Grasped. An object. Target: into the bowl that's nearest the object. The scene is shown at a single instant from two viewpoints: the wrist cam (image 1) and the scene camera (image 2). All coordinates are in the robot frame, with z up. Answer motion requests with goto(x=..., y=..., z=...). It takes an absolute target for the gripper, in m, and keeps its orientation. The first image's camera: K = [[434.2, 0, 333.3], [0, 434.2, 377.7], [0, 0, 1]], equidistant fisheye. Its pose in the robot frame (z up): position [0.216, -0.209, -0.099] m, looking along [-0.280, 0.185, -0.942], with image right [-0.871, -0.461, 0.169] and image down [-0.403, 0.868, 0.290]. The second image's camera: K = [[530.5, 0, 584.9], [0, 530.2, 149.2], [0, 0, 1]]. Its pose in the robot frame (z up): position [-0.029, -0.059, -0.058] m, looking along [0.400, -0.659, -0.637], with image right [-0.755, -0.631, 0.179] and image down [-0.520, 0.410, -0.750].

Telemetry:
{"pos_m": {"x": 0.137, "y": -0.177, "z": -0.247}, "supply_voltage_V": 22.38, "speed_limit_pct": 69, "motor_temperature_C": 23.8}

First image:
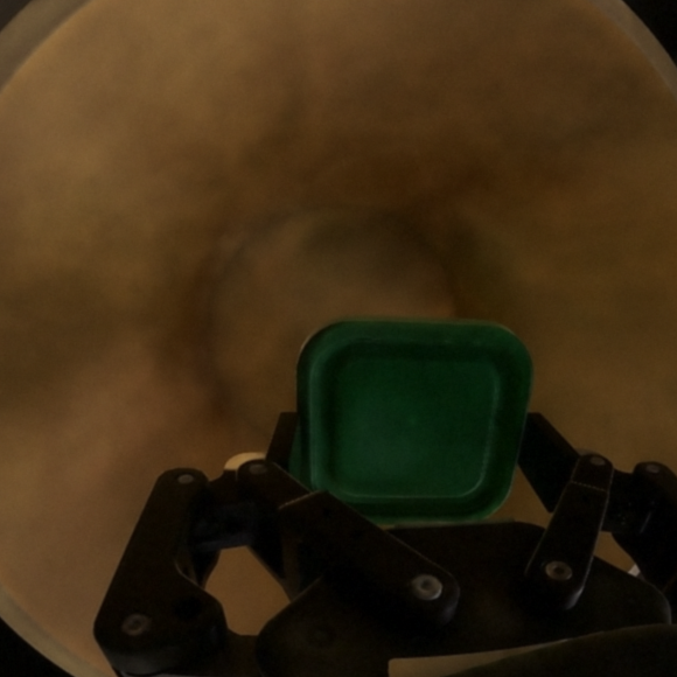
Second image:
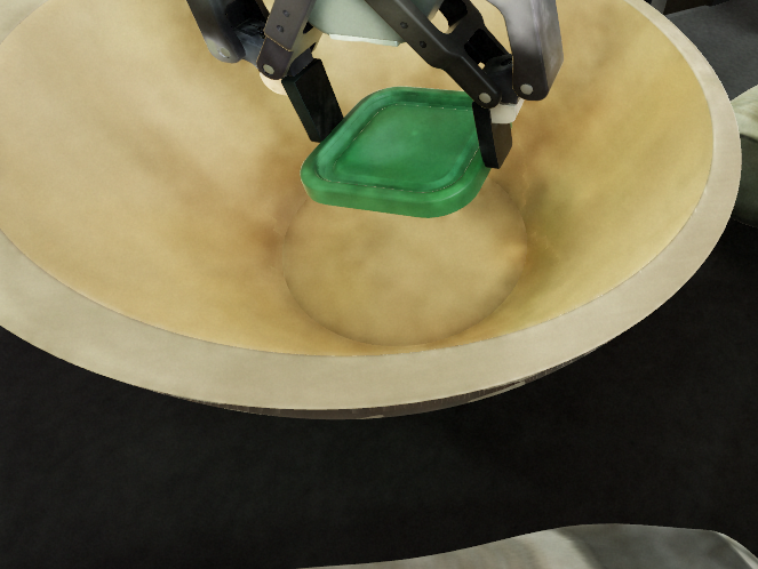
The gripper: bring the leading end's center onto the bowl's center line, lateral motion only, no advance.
goto(x=0.148, y=-0.186, z=-0.247)
